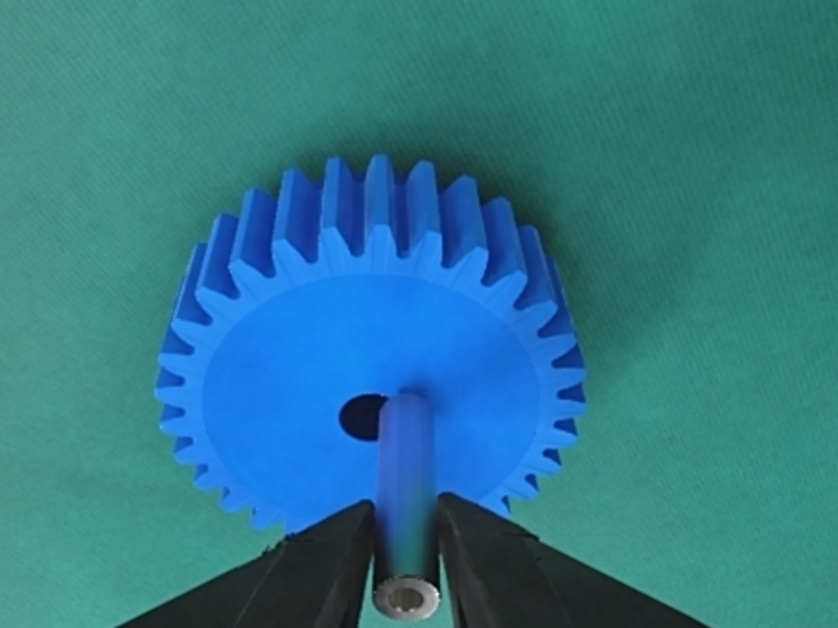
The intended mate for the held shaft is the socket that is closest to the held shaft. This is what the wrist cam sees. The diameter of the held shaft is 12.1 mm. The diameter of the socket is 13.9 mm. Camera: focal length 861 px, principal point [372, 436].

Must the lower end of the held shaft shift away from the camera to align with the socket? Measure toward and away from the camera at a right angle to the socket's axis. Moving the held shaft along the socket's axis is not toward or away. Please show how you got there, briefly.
Leading end at [406, 415], socket at [371, 418]
Gap along the axis ≈ 4.0 mm
Pushed straight in, it lands at [406, 403]
Its miss has a component of 14.6 px toward the camera
Scale that way ≈ 3.33 px/mm
Offset = 14.6 / 3.33 = 4.4 mm
Answer: Yes
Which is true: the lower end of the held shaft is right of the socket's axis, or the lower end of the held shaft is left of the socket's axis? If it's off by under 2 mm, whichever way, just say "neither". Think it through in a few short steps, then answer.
Leading end at [406, 415], socket at [371, 418]
Gap along the axis ≈ 4.0 mm
Pushed straight in, it lands at [406, 403]
Its miss has a component of 35.6 px right
Scale that way ≈ 4.42 px/mm
Offset = 35.6 / 4.42 = 8.1 mm
Answer: Right
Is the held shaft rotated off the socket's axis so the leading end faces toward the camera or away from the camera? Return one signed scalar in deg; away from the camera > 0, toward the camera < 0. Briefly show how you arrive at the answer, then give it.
Leading end at [406, 415]
50 mm back along its center line: [406, 585]
If it were straight, that would be at [414, 600]
The difference has a component of 13.8 px toward the camera
At about 3.46 px/mm, that's 13.8 / 3.46 = 4.0 mm
Its rear end leans asin(4.0 / 50) = 5° that way, so its leading end points away from the camera
Answer: 5
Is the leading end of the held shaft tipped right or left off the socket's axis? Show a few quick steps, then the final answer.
Leading end at [406, 415]
50 mm back along its center line: [406, 585]
If it were straight, that would be at [414, 600]
The difference has a component of 8.7 px left
At about 5.66 px/mm, that's 8.7 / 5.66 = 1.5 mm
Its rear end leans asin(1.5 / 50) = 2° that way, so its leading end points right
Answer: Right
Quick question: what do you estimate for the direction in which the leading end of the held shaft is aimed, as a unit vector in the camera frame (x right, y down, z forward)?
[0.03, -0.62, 0.79]
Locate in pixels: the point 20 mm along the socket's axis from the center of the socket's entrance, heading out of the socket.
[370, 481]
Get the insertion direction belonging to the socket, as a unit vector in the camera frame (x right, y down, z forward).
[0.00, -0.68, 0.74]
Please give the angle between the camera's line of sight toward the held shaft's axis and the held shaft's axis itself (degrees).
37°
